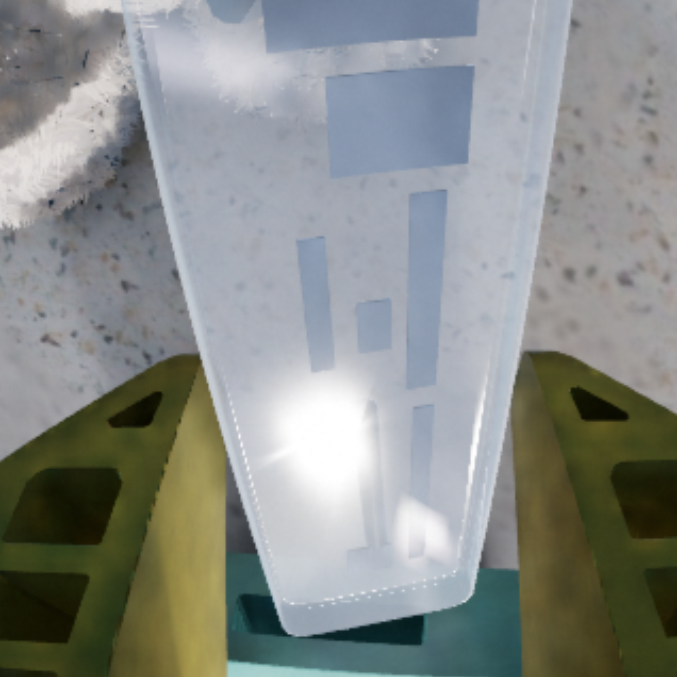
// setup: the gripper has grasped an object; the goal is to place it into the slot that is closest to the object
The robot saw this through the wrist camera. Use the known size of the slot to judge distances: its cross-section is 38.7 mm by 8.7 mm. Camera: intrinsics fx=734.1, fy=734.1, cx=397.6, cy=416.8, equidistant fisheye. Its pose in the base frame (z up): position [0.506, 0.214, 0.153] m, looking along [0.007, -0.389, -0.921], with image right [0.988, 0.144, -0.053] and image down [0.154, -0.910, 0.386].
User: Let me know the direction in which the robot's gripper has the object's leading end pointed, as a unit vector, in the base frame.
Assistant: [0.10, -0.88, -0.46]

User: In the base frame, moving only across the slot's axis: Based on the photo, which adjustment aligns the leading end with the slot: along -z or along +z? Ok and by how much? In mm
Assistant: 1.7 mm +z

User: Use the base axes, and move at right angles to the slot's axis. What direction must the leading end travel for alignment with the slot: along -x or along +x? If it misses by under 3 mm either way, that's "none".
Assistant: -x

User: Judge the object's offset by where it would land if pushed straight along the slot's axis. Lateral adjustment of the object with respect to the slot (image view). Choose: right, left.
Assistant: Left

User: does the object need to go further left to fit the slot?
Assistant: yes

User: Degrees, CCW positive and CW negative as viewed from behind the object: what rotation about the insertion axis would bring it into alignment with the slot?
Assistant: -16°

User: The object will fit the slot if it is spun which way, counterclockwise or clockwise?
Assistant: clockwise

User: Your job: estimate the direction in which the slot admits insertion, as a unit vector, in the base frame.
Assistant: [0.09, -0.89, -0.45]

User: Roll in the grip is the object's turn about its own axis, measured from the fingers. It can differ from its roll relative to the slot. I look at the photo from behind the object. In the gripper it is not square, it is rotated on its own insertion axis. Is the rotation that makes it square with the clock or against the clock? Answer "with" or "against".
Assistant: with

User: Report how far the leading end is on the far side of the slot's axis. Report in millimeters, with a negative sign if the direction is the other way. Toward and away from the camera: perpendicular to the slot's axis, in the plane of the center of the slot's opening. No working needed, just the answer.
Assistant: 0.1

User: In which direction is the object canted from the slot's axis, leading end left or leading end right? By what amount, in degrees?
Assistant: 1 degree right

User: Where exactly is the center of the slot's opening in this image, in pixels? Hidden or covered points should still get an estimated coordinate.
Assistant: (328, 620)

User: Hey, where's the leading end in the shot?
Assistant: (377, 609)

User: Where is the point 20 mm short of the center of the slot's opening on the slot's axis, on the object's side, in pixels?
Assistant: (320, 572)

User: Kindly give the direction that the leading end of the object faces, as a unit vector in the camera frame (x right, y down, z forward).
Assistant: [0.00, 0.64, 0.77]

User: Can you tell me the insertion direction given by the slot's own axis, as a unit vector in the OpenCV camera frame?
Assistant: [-0.01, 0.65, 0.76]

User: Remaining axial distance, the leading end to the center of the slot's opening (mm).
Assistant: 2.7 mm

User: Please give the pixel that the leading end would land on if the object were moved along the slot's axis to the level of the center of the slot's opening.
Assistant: (377, 614)

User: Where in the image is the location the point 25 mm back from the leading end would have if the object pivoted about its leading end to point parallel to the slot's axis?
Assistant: (375, 544)

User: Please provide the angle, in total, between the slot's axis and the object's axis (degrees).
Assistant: 1
